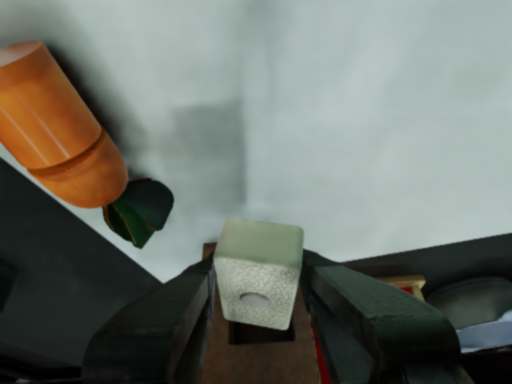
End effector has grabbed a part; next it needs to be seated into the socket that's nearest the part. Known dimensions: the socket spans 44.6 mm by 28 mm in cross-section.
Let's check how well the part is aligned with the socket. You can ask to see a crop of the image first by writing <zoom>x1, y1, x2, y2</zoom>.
<zoom>160, 190, 340, 370</zoom>
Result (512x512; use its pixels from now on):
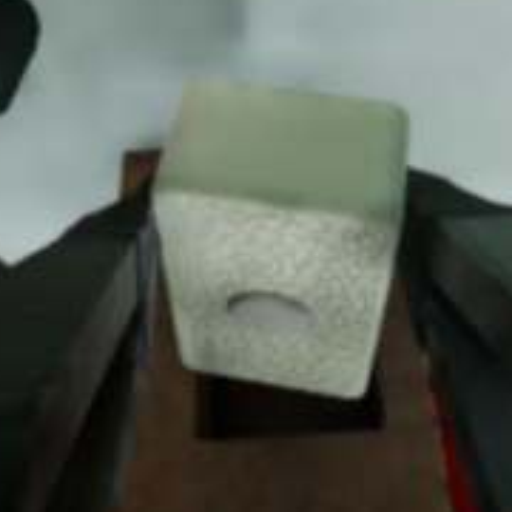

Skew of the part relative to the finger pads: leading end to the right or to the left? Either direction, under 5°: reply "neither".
neither

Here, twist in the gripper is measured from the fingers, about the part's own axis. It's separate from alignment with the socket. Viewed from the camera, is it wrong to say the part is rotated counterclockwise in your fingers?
Yes

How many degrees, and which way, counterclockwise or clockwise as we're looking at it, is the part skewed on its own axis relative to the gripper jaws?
13 degrees clockwise

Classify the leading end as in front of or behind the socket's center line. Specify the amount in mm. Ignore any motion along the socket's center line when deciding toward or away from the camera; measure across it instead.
0 mm

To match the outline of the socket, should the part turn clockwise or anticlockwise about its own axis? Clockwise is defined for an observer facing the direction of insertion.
anticlockwise

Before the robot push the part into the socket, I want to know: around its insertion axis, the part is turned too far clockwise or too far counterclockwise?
Too far clockwise

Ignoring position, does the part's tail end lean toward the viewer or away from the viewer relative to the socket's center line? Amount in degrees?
2° away

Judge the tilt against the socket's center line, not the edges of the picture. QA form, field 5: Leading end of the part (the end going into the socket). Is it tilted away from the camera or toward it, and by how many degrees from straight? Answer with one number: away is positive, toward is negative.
-2°
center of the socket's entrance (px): (287, 372)
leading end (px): (280, 332)
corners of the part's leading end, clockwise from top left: (210, 270), (370, 297), (358, 402), (185, 370)
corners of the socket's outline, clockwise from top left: (196, 320), (372, 308), (387, 428), (194, 441)
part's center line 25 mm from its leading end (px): (279, 280)
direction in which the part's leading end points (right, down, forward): [0.02, 0.70, 0.72]
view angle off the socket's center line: 18°
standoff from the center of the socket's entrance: 25 mm
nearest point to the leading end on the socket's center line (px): (279, 334)
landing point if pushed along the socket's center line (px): (287, 370)
